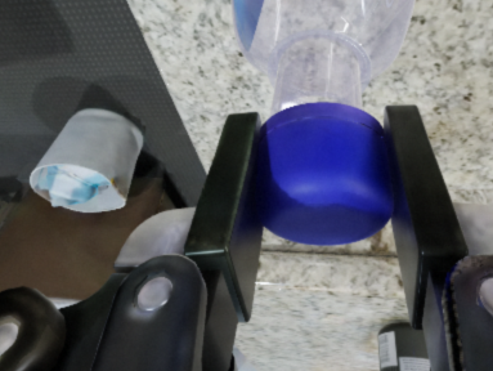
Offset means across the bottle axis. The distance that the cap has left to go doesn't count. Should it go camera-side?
No.

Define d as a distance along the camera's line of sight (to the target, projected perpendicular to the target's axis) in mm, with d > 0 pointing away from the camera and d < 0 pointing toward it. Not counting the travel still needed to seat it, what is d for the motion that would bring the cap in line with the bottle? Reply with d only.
4.9

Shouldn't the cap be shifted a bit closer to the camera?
No

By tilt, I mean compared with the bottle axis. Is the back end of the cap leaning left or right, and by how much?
Right, 4°

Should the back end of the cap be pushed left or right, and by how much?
Left, 4°

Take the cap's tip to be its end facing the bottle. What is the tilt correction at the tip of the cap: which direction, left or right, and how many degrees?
Right, 4°

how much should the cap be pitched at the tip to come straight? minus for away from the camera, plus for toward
-4°

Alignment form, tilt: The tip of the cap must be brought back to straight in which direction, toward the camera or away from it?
The tip must be brought back 4° away from the camera.

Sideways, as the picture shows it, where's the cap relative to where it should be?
Too far right

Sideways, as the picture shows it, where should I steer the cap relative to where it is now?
Further left
